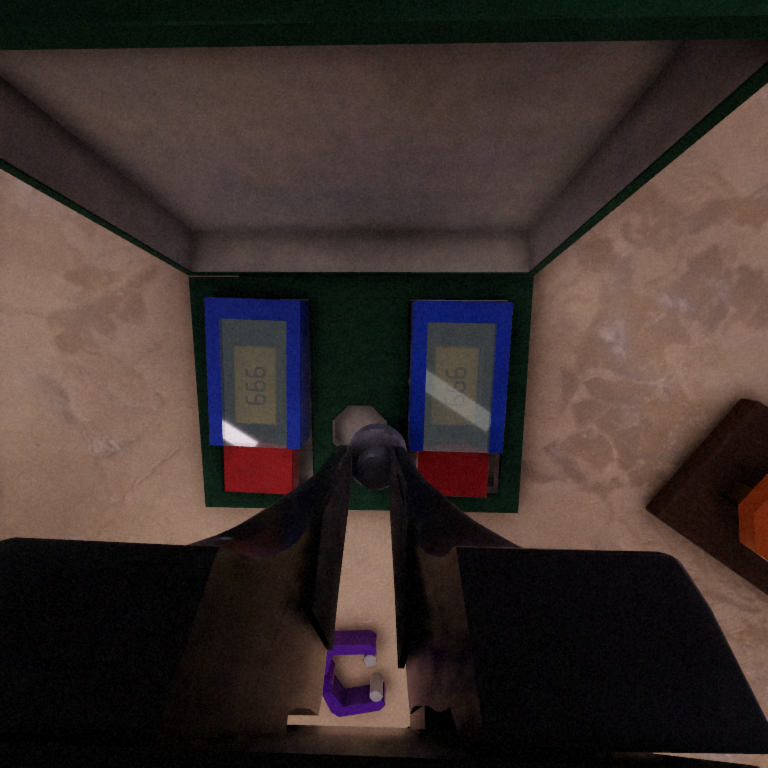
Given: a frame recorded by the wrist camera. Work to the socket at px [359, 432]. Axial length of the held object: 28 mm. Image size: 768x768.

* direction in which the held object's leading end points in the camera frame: [0.01, -0.10, 0.99]
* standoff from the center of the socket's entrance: 29.0 mm
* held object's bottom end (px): (377, 451)
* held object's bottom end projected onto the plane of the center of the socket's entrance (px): (380, 432)
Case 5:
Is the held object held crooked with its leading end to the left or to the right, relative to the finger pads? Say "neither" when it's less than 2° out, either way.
neither
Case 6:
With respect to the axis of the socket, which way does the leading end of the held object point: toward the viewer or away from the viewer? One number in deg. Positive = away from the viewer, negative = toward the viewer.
+2.9
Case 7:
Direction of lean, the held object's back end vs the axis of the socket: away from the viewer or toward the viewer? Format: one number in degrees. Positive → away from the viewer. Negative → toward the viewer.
-2.9
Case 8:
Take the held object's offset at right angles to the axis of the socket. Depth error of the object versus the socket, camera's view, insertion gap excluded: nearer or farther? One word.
nearer
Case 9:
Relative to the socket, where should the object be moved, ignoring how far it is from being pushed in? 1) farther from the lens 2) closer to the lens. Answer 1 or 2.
1
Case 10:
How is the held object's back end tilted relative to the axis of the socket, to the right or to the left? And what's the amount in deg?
0.2° right
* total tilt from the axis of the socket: 2.9°
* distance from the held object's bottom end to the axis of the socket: 11.0 mm
